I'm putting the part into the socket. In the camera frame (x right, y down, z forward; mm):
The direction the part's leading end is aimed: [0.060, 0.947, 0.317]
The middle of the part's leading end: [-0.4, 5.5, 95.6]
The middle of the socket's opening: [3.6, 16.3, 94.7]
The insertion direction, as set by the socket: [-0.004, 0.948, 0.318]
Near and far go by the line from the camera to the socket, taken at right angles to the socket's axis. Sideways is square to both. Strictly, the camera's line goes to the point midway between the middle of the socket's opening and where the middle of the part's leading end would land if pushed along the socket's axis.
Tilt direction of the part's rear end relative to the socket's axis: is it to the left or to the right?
Left
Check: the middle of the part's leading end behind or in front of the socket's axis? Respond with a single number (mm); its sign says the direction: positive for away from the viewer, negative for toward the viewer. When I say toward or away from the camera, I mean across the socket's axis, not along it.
4
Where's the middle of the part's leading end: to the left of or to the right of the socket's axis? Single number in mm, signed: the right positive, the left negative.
-4
